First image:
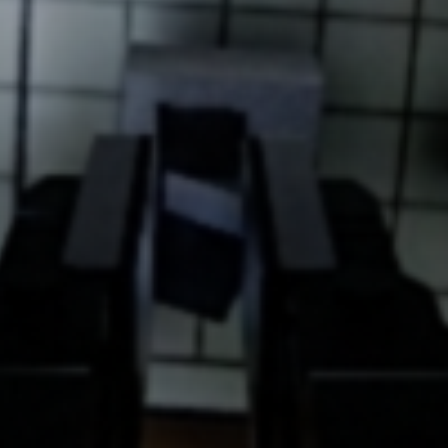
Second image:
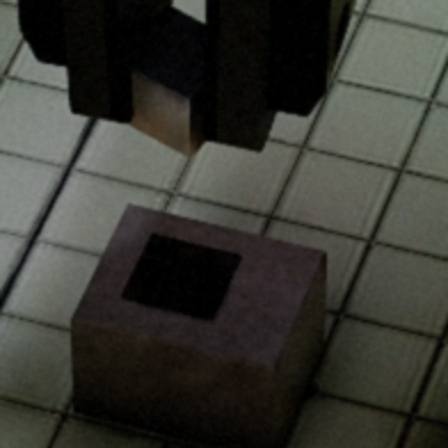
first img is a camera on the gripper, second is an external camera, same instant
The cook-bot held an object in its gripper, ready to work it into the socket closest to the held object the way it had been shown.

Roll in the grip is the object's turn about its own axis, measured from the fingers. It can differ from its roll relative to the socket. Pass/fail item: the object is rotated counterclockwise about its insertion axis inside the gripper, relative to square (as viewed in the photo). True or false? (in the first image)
False
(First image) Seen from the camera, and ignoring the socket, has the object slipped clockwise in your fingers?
Yes
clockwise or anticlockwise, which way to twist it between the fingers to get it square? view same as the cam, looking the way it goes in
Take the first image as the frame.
anticlockwise
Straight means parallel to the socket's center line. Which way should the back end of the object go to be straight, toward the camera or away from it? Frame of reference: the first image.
Toward the camera, by 5°.
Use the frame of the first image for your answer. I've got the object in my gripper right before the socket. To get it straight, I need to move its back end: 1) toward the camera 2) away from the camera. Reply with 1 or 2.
1
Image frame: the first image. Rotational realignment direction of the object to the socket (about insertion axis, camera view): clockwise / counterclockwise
counterclockwise
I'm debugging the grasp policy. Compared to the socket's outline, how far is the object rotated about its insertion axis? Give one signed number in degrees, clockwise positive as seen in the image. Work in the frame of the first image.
17°
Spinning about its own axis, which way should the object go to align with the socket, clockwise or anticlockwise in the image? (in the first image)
It should go anticlockwise.
